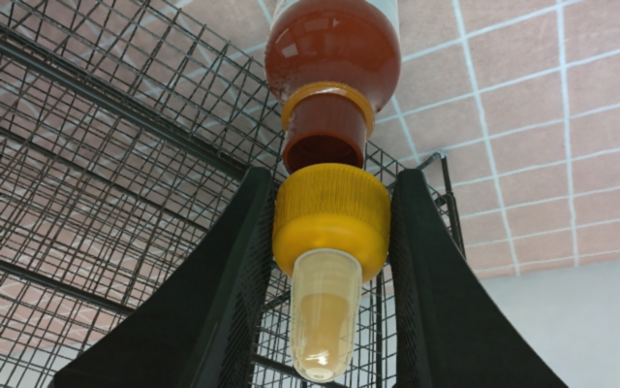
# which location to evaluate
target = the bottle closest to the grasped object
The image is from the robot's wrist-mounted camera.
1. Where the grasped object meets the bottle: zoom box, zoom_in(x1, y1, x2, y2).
zoom_in(80, 18, 450, 388)
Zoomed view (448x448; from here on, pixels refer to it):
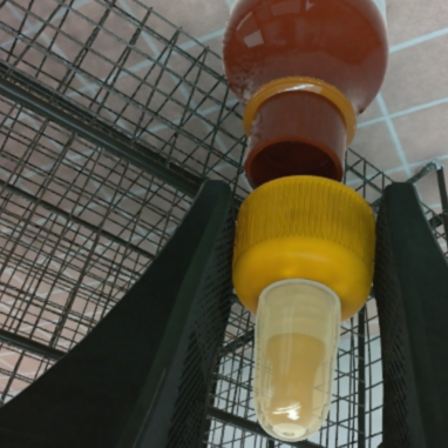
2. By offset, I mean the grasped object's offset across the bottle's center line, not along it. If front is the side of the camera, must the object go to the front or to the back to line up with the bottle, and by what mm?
To the front, 4.6 mm.
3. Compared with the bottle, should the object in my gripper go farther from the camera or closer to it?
It should go closer to the camera.
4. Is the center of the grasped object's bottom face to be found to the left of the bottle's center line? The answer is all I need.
no
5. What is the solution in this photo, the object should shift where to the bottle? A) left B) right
A
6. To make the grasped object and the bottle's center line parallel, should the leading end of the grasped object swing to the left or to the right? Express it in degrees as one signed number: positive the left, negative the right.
0
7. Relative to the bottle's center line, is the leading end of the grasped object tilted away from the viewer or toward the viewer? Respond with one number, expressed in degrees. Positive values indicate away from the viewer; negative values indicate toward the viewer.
2
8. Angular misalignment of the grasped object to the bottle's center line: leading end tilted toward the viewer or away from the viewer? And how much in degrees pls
away, 2°
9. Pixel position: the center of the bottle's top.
[293, 174]
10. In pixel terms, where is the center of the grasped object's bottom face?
[306, 225]
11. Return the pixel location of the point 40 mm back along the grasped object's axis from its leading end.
[295, 385]
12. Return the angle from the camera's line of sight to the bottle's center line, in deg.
45°
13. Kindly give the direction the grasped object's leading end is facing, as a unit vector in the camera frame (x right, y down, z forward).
[0.09, -0.72, 0.69]
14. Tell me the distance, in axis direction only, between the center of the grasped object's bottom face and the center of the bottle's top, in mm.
11.8 mm
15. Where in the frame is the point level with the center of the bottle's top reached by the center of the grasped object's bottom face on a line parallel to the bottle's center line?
[308, 188]
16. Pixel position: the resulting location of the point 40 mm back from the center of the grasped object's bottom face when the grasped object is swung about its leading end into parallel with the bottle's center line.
[293, 389]
